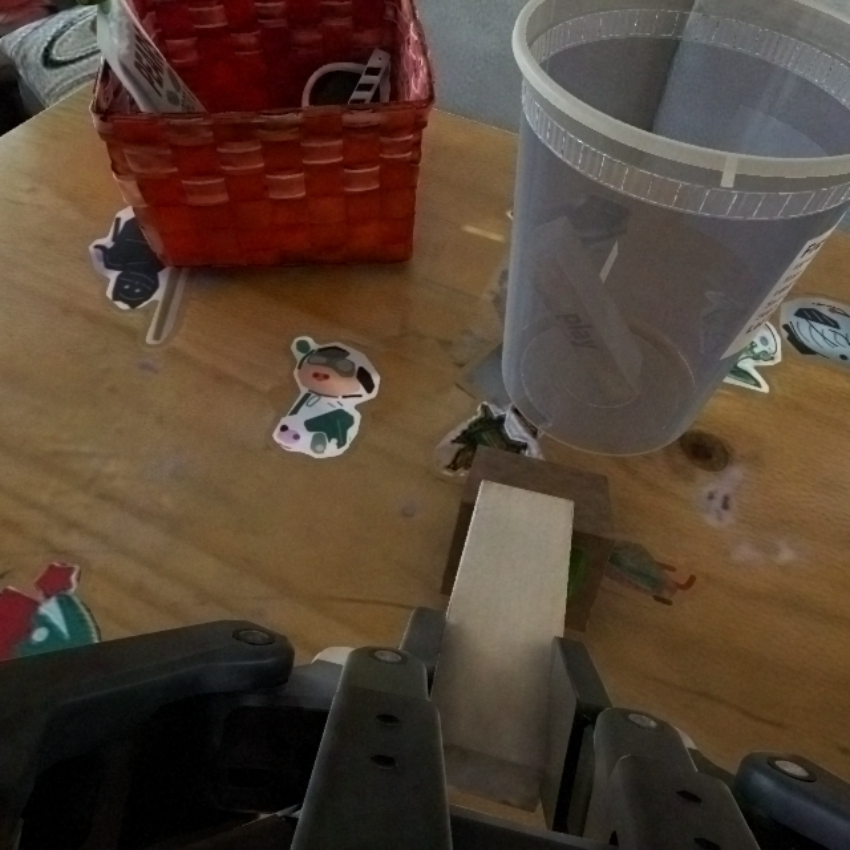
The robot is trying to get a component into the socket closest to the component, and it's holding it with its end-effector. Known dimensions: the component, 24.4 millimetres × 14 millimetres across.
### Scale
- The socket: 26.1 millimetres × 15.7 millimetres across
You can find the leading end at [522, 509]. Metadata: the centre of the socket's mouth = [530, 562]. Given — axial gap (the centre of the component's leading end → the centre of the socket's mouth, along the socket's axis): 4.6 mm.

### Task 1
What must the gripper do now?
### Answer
Swing the component's rear end 13° toward the camera, pivoting on its leading end. Shift the component 3.5 mm right and 18.2 mm away from the camera. Then slide it straight in.
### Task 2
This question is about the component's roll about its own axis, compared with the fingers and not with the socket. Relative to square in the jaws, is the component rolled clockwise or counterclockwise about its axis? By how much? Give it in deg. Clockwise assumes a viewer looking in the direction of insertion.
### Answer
counterclockwise, 1°
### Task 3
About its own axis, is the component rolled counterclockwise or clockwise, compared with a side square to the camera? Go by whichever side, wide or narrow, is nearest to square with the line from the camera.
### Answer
clockwise
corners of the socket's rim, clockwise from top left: [490, 526], [584, 550], [569, 598], [478, 574]
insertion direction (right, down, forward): [0.18, -0.33, 0.93]
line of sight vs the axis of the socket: 30°
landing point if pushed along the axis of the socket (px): [523, 502]
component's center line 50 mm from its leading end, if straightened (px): [508, 619]
